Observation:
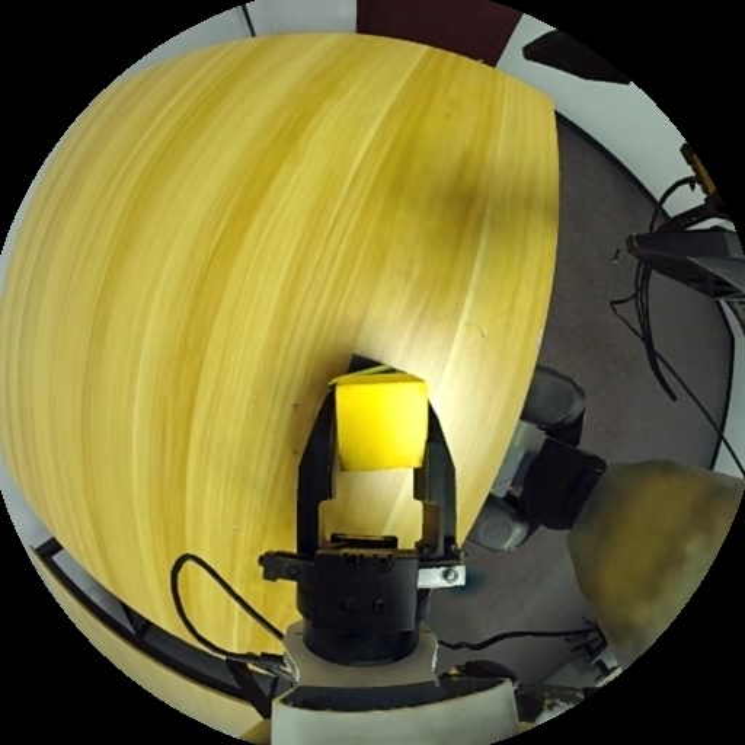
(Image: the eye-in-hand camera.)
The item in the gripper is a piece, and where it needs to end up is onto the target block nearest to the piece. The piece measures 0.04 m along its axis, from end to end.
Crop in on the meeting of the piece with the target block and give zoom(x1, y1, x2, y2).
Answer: zoom(290, 330, 460, 500)
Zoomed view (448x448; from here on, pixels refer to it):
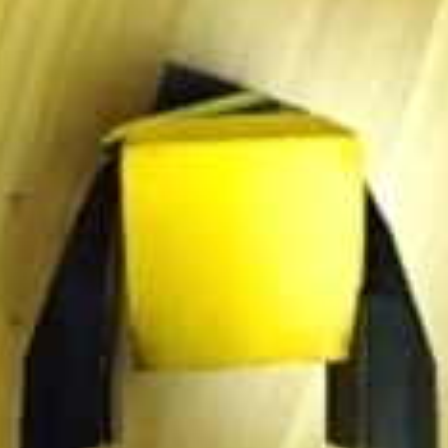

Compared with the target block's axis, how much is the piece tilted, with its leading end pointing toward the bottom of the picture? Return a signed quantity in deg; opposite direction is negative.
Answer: -1

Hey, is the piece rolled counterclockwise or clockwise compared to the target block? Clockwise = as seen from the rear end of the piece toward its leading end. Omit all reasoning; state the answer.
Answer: clockwise

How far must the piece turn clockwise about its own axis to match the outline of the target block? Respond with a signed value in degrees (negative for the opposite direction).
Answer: -13

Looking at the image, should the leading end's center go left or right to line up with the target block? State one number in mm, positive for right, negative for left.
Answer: -4.2

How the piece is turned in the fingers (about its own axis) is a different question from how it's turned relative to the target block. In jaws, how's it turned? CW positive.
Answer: -6°

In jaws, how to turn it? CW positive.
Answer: +6°

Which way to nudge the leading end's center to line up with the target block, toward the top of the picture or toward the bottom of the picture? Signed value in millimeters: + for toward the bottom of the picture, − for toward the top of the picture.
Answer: 0.6
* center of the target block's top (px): (211, 209)
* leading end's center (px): (231, 206)
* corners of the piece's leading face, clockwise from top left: (138, 118), (317, 111), (319, 288), (147, 296)
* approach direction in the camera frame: [-0.04, -0.06, 1.00]
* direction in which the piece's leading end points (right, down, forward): [-0.04, -0.07, 1.00]

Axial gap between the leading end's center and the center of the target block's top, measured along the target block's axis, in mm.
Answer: Unclear when looking along the axis: probably 0 to 5 mm. A look from the side would settle it.
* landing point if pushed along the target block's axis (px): (231, 206)
